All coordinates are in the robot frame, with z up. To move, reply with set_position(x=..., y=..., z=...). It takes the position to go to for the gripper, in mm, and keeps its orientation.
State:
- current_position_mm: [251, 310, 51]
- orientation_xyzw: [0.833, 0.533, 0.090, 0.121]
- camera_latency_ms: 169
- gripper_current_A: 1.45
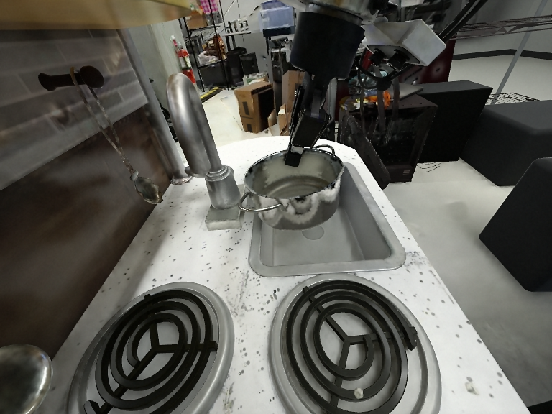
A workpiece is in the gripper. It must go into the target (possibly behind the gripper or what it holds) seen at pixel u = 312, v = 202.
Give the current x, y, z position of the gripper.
[251, 310, 51]
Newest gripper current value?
1.45 A
